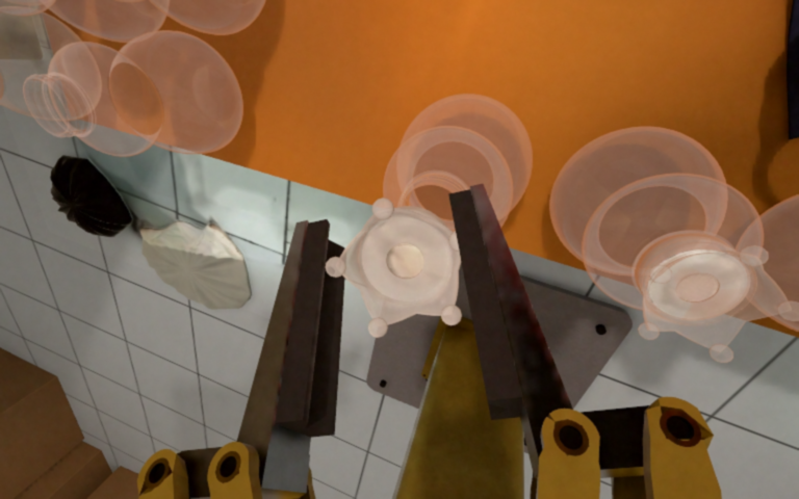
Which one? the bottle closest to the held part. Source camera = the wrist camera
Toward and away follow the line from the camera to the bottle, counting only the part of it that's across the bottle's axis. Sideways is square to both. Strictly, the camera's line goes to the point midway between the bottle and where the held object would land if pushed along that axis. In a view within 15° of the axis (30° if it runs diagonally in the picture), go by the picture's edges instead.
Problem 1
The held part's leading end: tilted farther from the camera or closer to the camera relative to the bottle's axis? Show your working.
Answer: Leading end at [409, 250]
30 mm back along its center line: [400, 275]
If it were straight, that would be at [386, 286]
The difference has a component of 15.8 px closer to the camera
At about 2.25 px/mm, that's 15.8 / 2.25 = 7.0 mm
Its tail end leans asin(7.0 / 30) = 13° that way, so its leading end points farther from the camera
Final answer: Farther

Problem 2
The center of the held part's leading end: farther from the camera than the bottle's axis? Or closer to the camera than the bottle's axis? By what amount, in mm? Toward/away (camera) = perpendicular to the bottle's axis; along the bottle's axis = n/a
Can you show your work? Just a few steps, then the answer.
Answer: Leading end at [409, 250], bottle at [431, 217]
Gap along the axis ≈ 30.6 mm
Pushed straight on, it lands at [425, 223]
Its miss has a component of 8.3 px farther from the camera
Scale that way ≈ 1.8 px/mm
Offset = 8.3 / 1.8 = 4.6 mm
Final answer: Farther, 4.6 mm

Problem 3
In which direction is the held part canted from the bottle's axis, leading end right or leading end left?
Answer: Left
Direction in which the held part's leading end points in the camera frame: [0.13, -0.29, 0.95]
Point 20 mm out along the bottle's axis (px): [421, 233]
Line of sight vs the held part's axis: 18°
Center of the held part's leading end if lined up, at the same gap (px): [415, 243]
